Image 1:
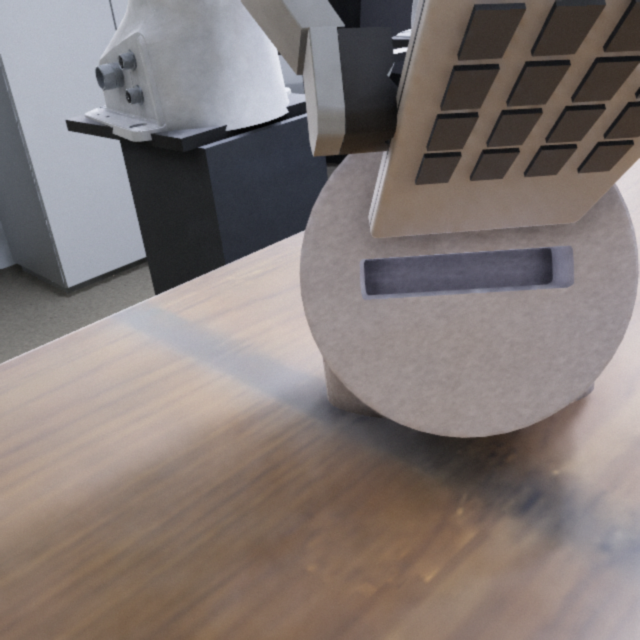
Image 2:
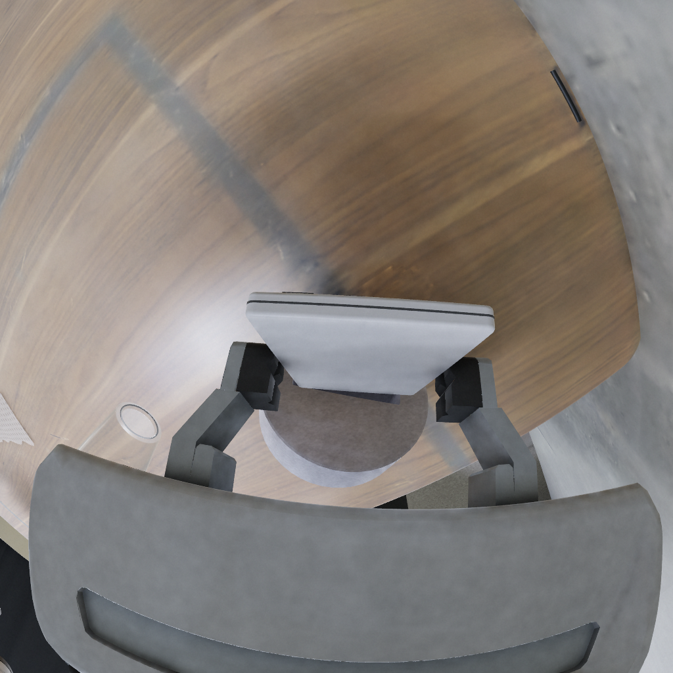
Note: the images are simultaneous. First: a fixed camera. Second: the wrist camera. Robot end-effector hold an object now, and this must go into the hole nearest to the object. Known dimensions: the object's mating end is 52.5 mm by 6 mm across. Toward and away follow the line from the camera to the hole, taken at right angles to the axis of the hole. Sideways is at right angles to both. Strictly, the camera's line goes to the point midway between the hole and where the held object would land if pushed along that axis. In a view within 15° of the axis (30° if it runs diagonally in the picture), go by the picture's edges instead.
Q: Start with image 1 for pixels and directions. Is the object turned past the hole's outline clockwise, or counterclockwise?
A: counterclockwise
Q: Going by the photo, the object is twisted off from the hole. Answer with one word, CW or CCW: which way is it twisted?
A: CCW
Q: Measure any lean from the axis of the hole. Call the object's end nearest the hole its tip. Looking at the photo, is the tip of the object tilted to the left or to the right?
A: To the left.
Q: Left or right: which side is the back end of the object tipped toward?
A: Right
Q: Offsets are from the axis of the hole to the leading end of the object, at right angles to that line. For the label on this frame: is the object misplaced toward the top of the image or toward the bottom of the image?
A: Top
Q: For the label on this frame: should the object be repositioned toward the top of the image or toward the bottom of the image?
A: Bottom
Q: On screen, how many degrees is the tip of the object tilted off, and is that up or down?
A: 20.7°, down
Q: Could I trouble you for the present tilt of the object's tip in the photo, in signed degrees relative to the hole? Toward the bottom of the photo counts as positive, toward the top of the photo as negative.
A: +20.7°
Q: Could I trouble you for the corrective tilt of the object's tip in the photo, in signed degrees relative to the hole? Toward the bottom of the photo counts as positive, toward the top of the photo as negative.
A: -20.7°
